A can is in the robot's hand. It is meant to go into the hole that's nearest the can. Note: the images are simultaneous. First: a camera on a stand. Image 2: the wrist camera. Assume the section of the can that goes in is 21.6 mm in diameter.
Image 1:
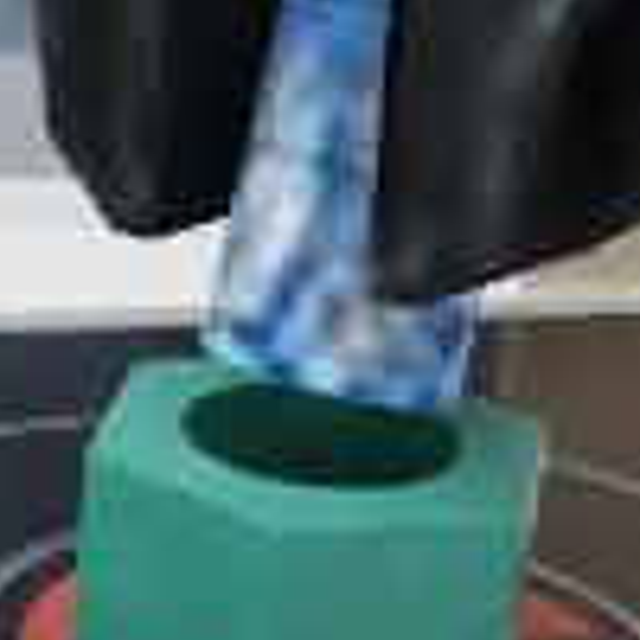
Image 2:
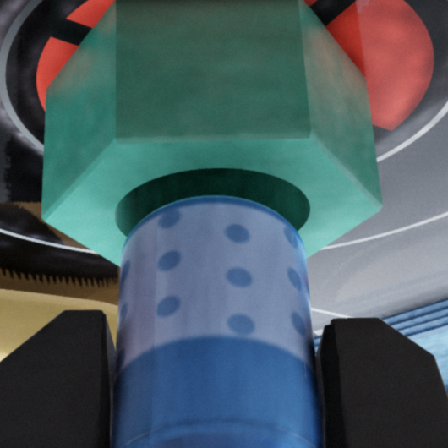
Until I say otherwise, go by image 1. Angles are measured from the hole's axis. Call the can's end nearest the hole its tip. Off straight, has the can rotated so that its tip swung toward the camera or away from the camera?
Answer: Toward the camera
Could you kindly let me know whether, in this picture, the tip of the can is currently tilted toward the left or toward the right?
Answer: The tip is tilted toward the left.
